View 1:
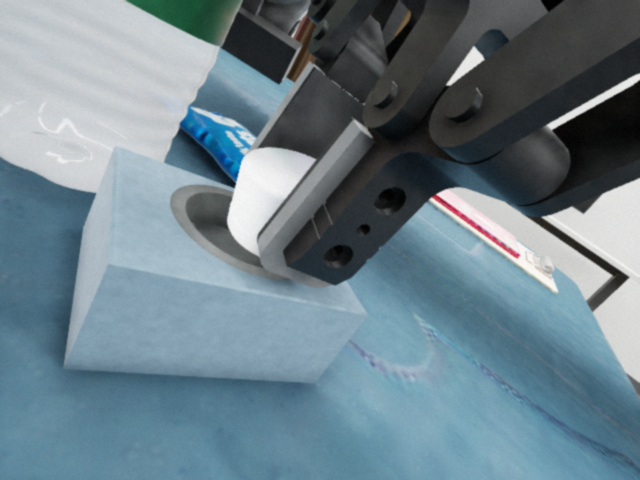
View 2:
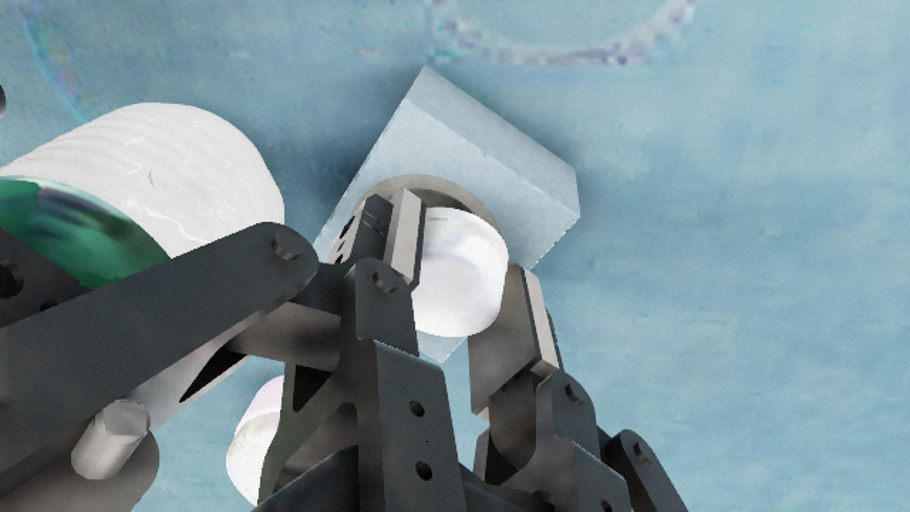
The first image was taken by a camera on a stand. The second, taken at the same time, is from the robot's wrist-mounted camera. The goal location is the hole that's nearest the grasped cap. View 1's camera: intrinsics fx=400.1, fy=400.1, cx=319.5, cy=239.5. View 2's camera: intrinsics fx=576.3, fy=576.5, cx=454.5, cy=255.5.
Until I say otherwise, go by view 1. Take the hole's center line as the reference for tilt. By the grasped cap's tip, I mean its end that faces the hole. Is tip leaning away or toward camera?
away

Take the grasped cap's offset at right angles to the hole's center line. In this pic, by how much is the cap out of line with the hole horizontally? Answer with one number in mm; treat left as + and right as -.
-8.6 mm

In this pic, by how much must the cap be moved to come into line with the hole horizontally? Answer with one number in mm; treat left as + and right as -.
+8.6 mm

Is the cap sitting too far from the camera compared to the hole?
No

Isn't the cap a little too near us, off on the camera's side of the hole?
Yes

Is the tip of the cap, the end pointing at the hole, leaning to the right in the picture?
Yes
